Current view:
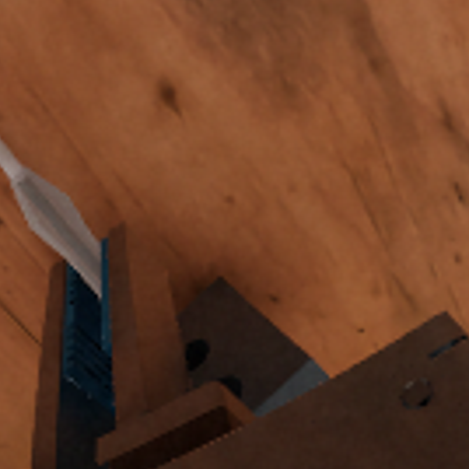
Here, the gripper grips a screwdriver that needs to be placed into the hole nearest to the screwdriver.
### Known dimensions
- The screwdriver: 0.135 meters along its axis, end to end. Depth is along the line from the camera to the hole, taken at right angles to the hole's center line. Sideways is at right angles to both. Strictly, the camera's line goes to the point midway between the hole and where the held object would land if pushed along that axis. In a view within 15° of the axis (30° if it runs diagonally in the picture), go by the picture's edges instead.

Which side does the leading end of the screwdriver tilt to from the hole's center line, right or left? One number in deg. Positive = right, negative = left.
-2
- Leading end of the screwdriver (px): (175, 353)
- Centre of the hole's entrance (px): (192, 355)
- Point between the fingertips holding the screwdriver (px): (108, 271)
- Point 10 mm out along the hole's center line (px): (173, 337)
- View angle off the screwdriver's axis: 55°
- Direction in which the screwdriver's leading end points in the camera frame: [0.51, 0.77, 0.39]
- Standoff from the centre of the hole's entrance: 2.7 mm
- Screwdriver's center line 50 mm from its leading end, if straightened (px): (72, 250)
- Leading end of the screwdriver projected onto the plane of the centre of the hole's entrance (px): (180, 358)
